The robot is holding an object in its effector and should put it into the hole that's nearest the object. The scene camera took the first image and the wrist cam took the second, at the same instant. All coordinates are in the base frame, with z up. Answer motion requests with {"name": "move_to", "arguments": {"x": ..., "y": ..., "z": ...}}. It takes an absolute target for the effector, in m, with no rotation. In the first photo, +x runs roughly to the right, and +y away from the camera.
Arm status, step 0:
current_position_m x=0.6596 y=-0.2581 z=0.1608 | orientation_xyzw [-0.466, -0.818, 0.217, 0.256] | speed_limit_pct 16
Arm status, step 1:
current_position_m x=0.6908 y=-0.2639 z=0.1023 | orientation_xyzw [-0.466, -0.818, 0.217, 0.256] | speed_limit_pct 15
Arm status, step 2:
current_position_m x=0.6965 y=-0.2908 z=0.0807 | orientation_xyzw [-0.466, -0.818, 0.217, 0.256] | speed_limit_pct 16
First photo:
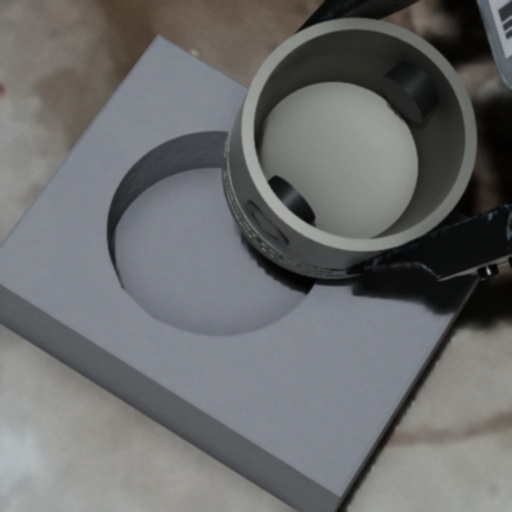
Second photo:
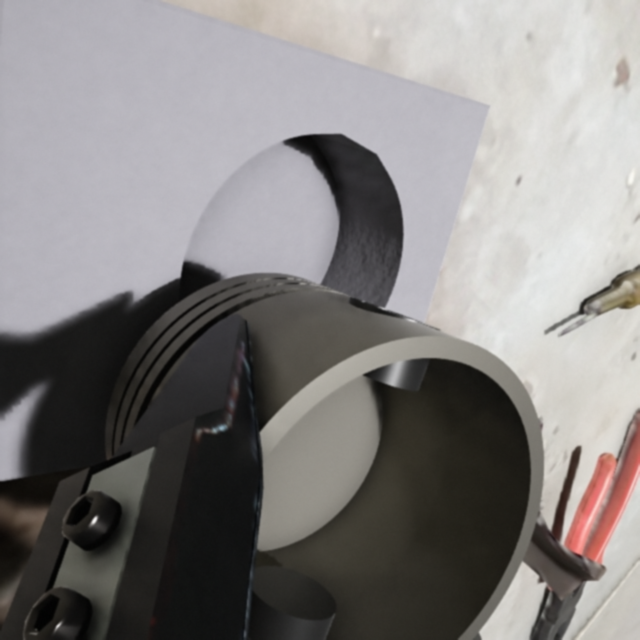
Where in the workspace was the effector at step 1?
x=0.6908 y=-0.2639 z=0.1023

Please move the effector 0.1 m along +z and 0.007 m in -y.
{"name": "move_to", "arguments": {"x": 0.6965, "y": -0.2978, "z": 0.1807}}

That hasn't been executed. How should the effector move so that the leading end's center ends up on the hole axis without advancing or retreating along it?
{"name": "move_to", "arguments": {"x": 0.6682, "y": -0.3068, "z": 0.0807}}
